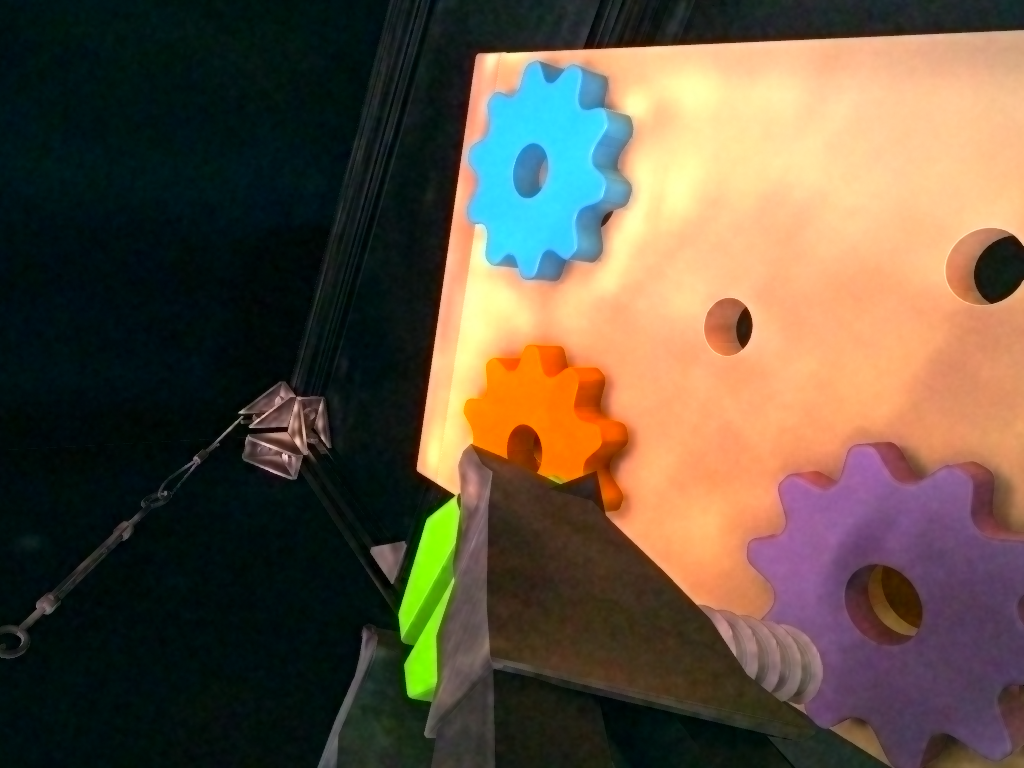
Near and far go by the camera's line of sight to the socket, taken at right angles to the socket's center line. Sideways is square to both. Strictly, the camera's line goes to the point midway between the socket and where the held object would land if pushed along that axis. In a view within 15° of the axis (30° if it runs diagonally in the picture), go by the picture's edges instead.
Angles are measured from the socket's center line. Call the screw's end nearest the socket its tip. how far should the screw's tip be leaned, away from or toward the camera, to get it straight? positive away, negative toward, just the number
+5°
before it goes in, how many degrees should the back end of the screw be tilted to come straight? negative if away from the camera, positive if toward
+5°
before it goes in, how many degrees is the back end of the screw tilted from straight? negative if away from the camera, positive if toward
-5°
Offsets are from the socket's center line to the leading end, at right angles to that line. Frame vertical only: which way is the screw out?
Toward the bottom
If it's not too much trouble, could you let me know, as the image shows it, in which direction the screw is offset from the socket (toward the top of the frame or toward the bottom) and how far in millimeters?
Toward the bottom of the frame, 4 mm
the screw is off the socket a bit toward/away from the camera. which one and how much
away, 3 mm
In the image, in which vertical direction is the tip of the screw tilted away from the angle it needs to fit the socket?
Down
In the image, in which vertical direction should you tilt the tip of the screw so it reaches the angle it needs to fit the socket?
Up
